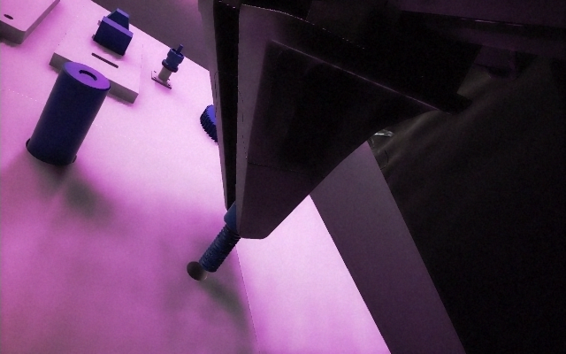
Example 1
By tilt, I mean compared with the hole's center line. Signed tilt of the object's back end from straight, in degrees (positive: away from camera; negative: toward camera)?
+13°
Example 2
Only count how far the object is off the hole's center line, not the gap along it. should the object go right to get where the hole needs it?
no
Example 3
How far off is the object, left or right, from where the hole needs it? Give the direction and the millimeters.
1.7 mm right
